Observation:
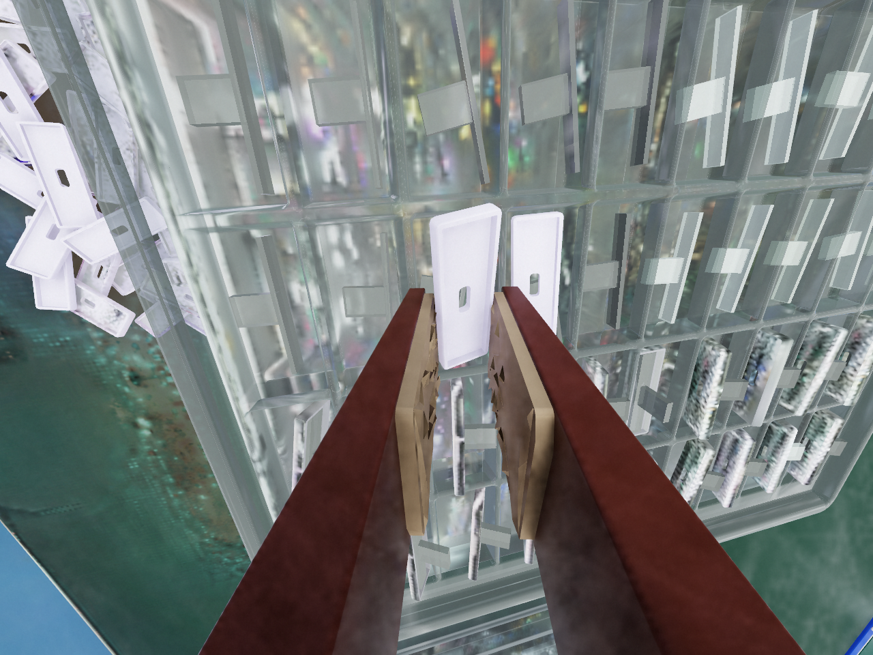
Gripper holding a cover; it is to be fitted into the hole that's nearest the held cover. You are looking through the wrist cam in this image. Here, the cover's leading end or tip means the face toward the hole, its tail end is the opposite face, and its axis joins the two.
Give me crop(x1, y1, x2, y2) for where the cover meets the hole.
crop(240, 40, 670, 470)
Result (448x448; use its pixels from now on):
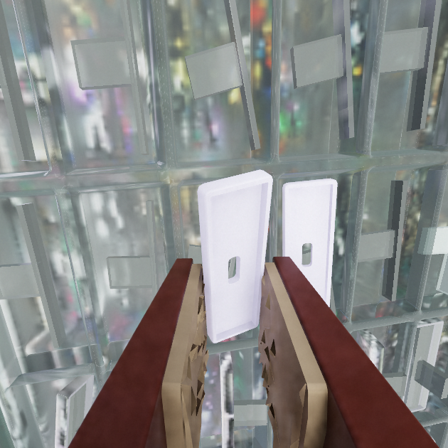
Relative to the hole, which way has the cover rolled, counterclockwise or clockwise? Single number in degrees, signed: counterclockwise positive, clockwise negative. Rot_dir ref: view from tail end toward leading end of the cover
7
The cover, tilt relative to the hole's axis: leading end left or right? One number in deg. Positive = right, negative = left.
-13
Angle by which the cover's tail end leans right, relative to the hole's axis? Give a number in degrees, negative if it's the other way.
13
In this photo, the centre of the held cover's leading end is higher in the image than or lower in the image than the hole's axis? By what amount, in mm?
higher, 4.3 mm
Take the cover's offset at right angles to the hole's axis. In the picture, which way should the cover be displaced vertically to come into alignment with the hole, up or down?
Down
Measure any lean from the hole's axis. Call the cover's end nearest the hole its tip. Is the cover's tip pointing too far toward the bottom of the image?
No
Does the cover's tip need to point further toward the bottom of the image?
Yes
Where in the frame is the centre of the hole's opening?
[228, 268]
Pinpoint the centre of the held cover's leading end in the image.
[230, 265]
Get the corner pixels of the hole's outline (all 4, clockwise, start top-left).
[177, 180], [271, 174], [269, 337], [191, 350]
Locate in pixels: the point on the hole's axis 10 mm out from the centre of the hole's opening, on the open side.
[241, 280]
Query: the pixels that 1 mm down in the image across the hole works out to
4.0
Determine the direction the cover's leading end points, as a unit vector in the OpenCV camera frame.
[-0.41, -0.62, 0.67]
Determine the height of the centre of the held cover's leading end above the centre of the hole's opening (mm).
13.2 mm
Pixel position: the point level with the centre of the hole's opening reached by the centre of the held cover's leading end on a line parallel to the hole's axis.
[214, 251]
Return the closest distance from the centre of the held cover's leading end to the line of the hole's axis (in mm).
5.5 mm
